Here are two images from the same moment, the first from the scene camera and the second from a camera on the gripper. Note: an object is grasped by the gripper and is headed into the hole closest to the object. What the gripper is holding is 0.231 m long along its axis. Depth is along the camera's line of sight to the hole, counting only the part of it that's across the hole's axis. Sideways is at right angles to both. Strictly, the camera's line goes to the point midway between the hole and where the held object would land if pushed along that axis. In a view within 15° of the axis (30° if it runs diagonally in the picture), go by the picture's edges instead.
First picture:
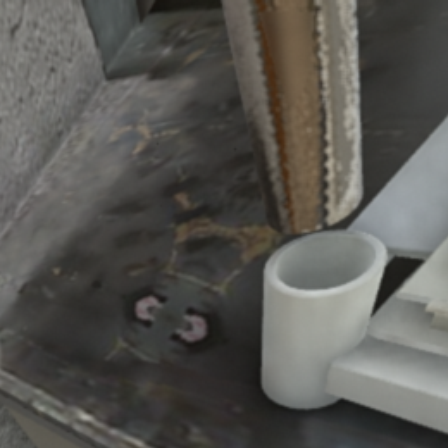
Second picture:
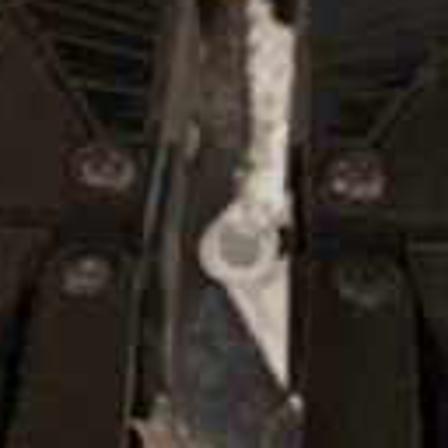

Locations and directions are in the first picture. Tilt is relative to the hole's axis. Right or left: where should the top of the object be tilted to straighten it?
right

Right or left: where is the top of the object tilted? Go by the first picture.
left

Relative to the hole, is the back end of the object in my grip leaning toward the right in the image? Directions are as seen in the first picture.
No

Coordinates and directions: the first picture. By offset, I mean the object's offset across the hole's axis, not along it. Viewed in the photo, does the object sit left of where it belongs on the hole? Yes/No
Yes

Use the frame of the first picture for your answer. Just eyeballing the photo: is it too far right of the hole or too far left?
It's too far left.

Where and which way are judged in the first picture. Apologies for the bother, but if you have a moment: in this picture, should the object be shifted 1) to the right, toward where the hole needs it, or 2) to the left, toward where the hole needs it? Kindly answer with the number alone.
1

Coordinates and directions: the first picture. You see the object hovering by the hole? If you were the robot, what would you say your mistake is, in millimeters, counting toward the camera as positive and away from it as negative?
-8.3 mm
